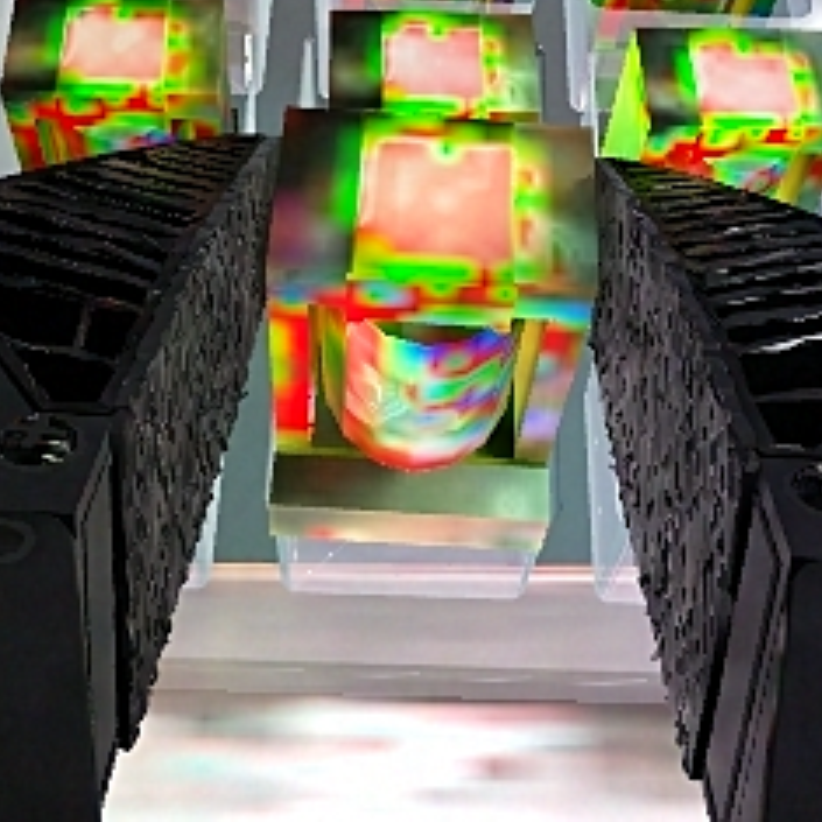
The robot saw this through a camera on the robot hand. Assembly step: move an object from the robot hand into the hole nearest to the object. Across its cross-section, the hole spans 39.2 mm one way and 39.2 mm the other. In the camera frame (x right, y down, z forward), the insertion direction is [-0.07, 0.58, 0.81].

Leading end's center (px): (410, 428)
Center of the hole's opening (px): (416, 392)
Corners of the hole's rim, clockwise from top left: (286, 267), (551, 279), (560, 530), (264, 519)
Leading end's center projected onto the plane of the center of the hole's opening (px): (403, 487)

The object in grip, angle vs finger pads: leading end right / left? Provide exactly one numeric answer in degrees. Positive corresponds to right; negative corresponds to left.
-1

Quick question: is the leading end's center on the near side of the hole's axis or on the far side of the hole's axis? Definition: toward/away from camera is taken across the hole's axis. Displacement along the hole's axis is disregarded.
Near side

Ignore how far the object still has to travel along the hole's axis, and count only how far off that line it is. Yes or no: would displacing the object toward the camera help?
No

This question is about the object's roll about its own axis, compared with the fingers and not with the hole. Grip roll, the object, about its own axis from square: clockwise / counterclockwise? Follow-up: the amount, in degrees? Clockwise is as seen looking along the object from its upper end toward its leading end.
0 degrees
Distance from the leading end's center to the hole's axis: 14.9 mm
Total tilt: 0 degrees
